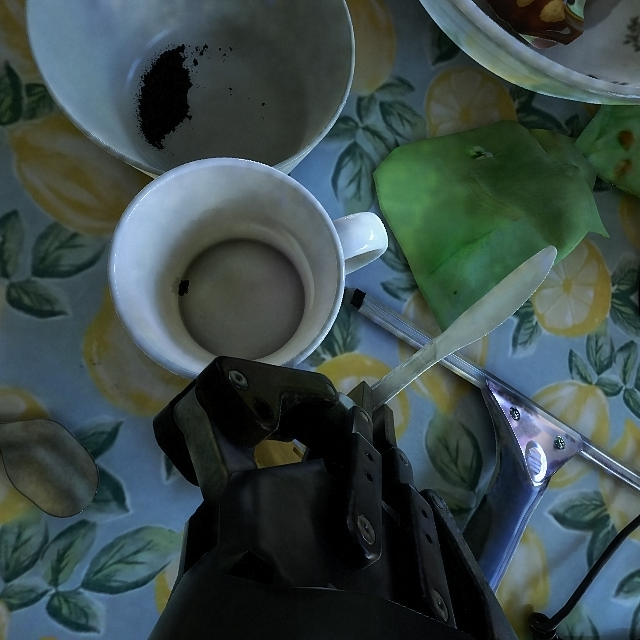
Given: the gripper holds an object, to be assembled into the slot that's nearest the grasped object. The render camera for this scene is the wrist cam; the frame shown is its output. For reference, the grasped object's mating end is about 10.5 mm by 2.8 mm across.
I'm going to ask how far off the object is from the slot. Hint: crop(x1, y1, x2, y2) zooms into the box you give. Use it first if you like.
crop(250, 400, 350, 500)
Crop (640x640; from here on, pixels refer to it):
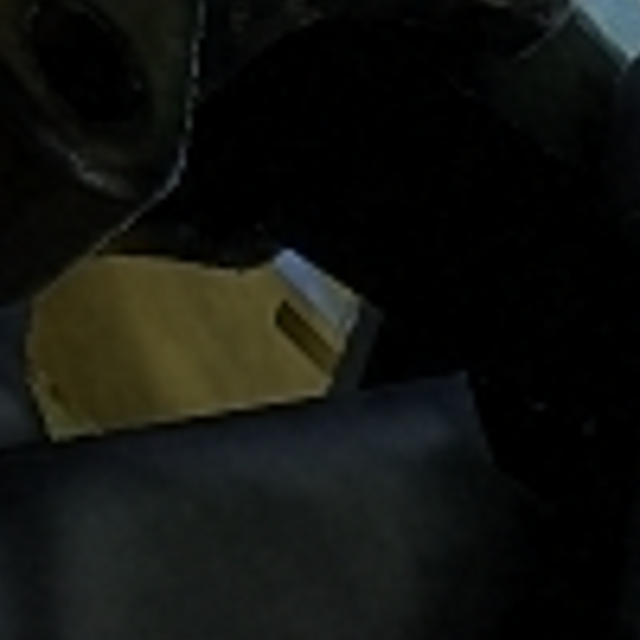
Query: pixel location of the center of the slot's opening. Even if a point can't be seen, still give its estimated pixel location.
(324, 357)
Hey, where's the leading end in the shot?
(350, 334)
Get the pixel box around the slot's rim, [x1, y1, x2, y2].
[273, 296, 374, 418]
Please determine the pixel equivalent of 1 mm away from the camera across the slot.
6.2
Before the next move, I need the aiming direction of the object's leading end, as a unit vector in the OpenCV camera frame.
[-0.72, 0.64, 0.25]
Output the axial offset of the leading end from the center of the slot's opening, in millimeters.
2.2 mm
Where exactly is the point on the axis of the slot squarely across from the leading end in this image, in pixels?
(342, 342)
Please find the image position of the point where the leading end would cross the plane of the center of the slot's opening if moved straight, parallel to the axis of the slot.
(331, 348)
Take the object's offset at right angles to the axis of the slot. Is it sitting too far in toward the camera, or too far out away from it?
Too far out away from it
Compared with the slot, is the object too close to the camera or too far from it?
Too far
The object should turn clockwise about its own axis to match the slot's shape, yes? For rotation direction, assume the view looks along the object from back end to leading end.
No
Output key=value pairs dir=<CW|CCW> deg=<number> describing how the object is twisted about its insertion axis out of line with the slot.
dir=CW deg=25
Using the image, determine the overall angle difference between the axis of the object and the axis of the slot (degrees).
0°
